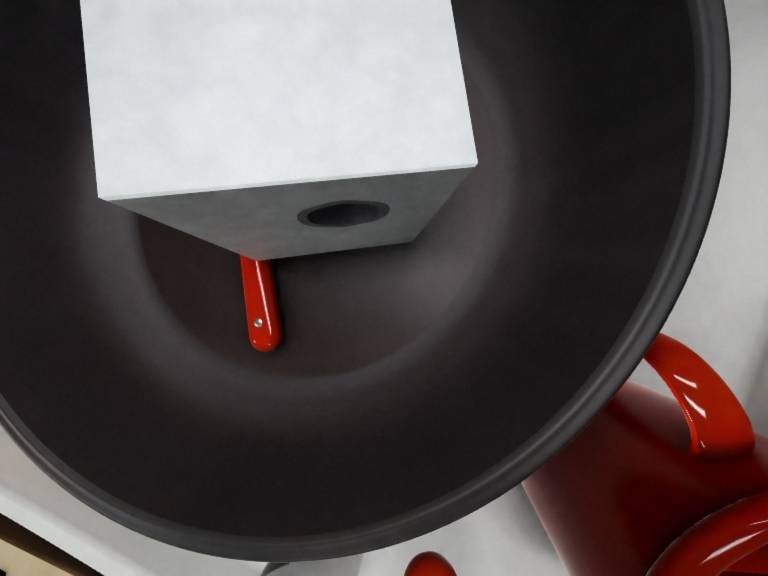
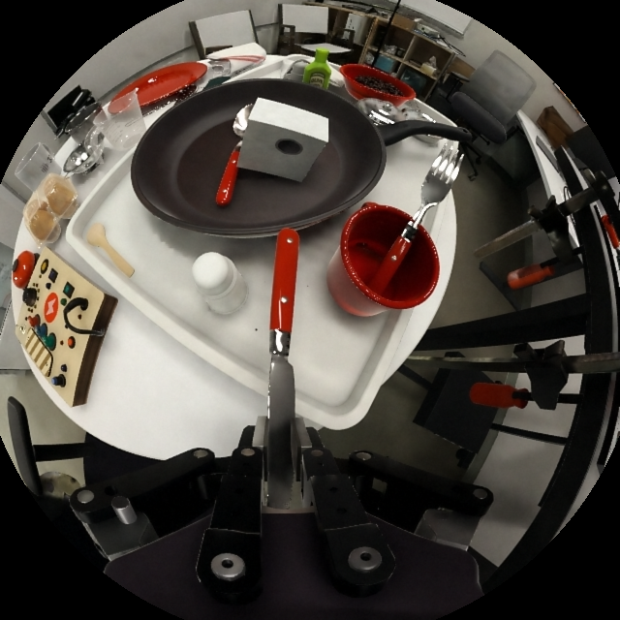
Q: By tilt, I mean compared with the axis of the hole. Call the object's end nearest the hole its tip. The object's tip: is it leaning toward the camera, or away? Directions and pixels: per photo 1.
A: away
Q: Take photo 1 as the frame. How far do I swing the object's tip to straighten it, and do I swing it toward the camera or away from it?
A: 15°, toward the camera
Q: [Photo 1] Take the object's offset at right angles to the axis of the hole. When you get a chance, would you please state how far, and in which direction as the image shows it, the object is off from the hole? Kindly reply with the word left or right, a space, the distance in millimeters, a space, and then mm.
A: right 10.2 mm
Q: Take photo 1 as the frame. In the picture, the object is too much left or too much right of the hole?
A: Too much right
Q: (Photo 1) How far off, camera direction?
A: 1.8 mm too close to the camera.
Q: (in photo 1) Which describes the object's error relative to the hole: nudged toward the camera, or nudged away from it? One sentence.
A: It's nudged toward the camera.
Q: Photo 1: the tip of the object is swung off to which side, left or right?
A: right
